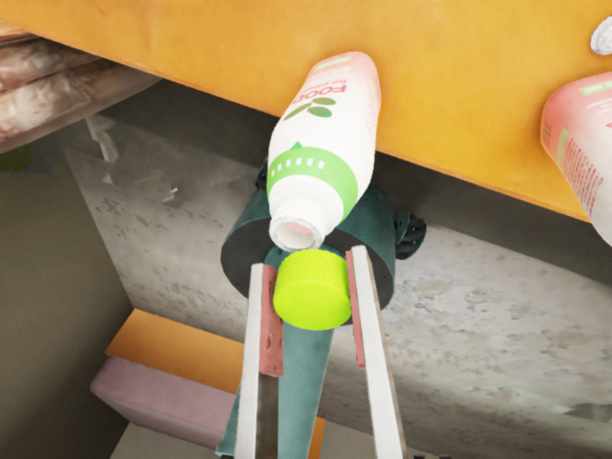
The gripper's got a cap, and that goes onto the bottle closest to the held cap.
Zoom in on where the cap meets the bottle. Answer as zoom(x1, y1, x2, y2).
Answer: zoom(230, 170, 390, 330)
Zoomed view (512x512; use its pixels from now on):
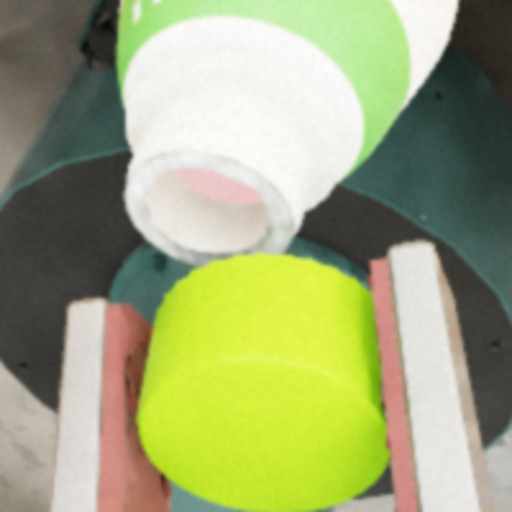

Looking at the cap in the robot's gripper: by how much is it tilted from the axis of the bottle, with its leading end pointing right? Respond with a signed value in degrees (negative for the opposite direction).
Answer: -6

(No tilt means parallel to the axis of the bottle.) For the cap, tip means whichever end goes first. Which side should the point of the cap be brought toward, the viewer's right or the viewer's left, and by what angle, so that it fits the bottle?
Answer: The viewer's right, 6°

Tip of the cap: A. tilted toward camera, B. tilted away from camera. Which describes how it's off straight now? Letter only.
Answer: B

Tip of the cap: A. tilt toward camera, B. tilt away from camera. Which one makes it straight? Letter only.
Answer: A
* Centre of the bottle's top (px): (208, 215)
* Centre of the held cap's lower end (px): (273, 341)
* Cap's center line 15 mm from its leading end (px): (264, 436)
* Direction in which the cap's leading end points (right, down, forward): [0.10, -0.63, 0.77]
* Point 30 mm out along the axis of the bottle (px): (148, 389)

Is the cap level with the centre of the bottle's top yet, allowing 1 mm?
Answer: No
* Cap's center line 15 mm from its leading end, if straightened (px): (248, 441)
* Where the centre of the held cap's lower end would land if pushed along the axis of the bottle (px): (298, 240)
